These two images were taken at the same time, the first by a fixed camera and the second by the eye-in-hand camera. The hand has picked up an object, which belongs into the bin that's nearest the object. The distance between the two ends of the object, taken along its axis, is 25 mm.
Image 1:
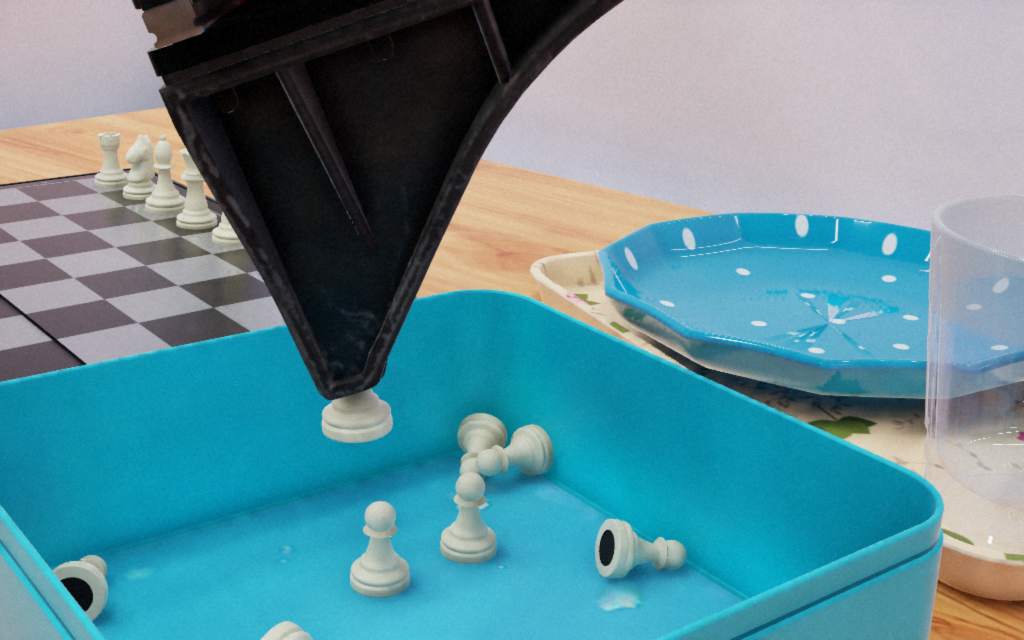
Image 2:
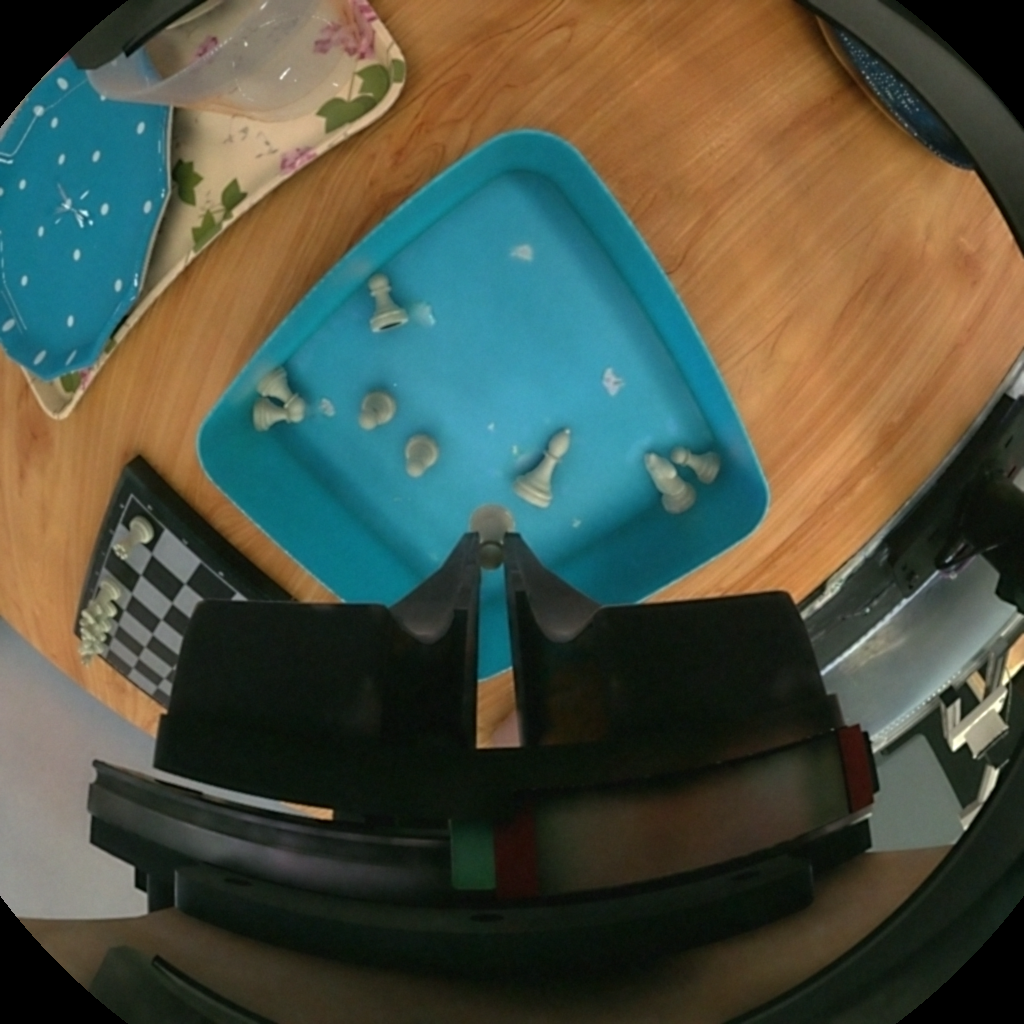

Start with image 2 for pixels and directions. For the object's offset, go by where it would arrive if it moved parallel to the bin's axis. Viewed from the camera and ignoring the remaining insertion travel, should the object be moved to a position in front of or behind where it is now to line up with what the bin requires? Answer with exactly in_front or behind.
in_front

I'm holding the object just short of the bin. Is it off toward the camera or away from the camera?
It's off away from the camera.

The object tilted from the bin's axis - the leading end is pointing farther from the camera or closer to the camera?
Closer

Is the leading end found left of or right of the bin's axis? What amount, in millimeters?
Right, 2.8 mm
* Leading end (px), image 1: (357, 428)
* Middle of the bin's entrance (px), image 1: (419, 448)
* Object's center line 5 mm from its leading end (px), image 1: (356, 409)
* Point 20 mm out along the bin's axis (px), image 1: (420, 369)
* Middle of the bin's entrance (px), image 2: (486, 480)
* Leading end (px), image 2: (492, 521)
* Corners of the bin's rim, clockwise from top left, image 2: (186, 451), (540, 112), (777, 516), (461, 689)
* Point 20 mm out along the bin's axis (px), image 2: (484, 508)
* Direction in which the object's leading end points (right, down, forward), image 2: [-0.01, -0.57, 0.82]
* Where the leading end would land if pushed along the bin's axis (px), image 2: (492, 513)
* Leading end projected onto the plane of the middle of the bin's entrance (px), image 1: (357, 449)
